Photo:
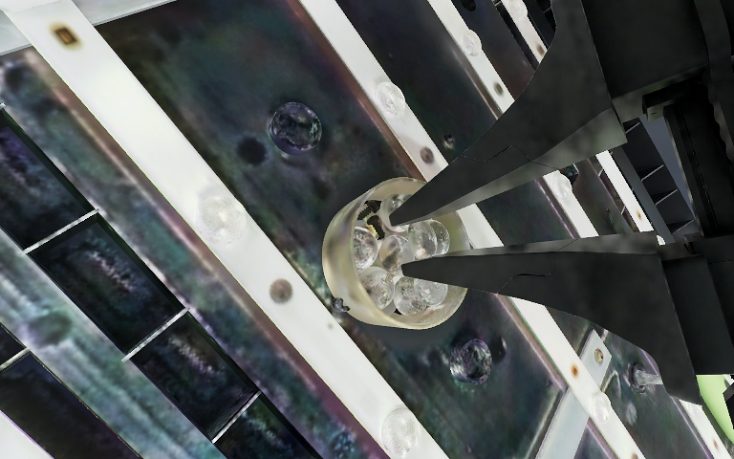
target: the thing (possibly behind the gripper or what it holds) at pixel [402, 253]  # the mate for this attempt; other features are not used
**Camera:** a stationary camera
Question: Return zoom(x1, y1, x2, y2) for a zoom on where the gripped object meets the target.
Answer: zoom(350, 190, 450, 290)
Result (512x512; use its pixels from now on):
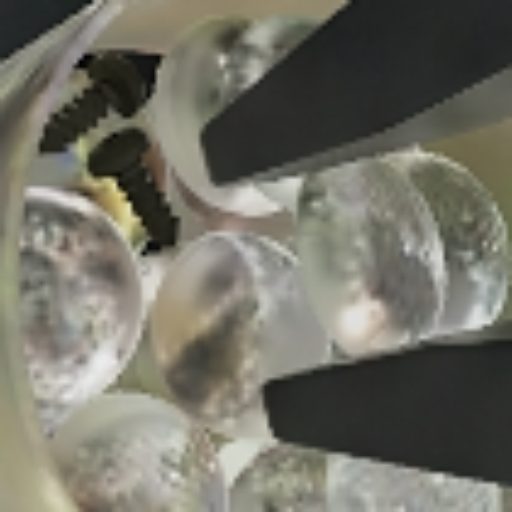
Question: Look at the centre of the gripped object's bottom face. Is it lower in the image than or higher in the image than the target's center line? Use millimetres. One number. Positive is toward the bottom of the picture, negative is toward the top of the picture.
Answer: -3.2
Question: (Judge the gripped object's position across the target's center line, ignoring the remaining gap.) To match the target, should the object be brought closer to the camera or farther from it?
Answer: Closer
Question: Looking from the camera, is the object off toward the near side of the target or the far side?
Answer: Far side
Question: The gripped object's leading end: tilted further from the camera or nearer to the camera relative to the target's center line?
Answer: Nearer
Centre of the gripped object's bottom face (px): (357, 259)
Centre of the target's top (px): (269, 327)
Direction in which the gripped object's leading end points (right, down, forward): [-0.75, 0.23, 0.62]
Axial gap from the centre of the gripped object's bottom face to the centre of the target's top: 8.3 mm
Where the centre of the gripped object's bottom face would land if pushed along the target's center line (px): (286, 279)
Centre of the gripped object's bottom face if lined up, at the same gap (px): (340, 310)
